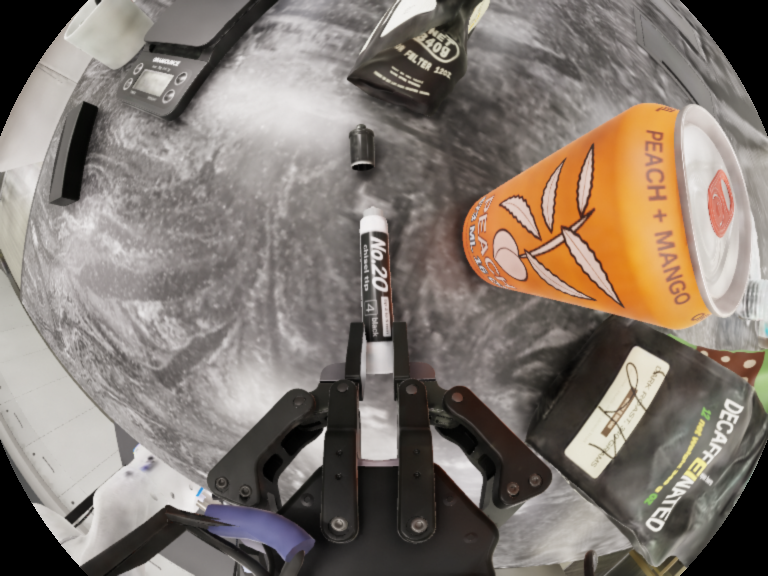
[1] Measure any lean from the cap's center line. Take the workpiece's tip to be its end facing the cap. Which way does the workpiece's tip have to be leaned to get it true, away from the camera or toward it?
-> Toward
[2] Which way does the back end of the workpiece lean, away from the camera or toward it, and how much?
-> Toward the camera, 17 degrees.
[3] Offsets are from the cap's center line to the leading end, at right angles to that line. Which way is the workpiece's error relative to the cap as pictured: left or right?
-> Right
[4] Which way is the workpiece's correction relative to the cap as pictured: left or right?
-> Left
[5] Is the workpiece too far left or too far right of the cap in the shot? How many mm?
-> Right, 5.3 mm
